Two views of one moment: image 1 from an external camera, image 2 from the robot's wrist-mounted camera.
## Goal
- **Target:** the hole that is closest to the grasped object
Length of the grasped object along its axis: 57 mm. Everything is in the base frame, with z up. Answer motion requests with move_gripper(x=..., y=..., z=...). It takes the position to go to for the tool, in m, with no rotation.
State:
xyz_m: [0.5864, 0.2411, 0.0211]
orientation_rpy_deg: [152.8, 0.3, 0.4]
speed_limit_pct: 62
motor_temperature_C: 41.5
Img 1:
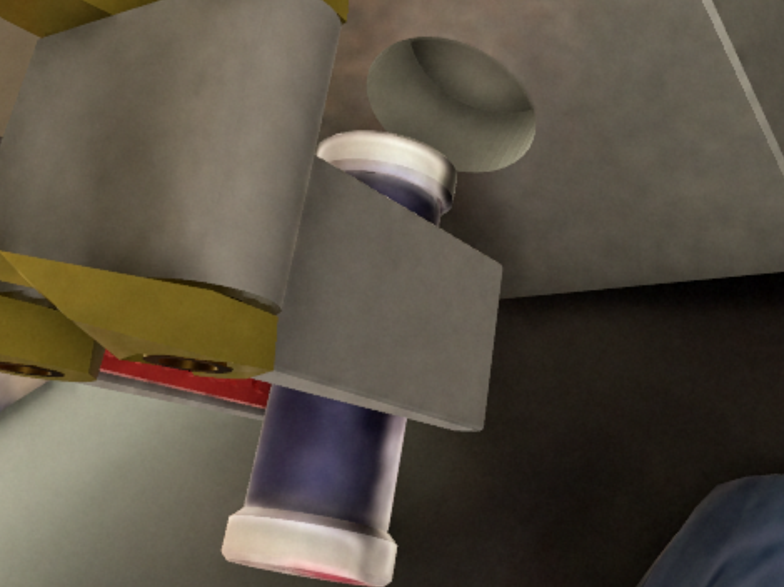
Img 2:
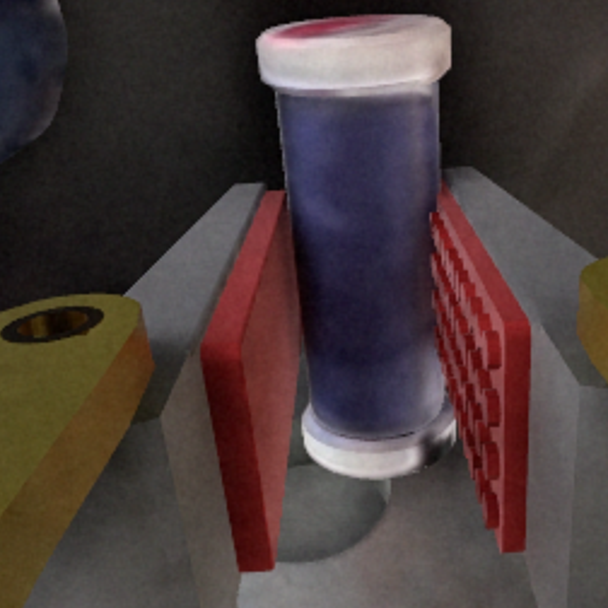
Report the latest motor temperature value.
41.5 C

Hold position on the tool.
move_gripper(x=0.5864, y=0.2411, z=0.0211)
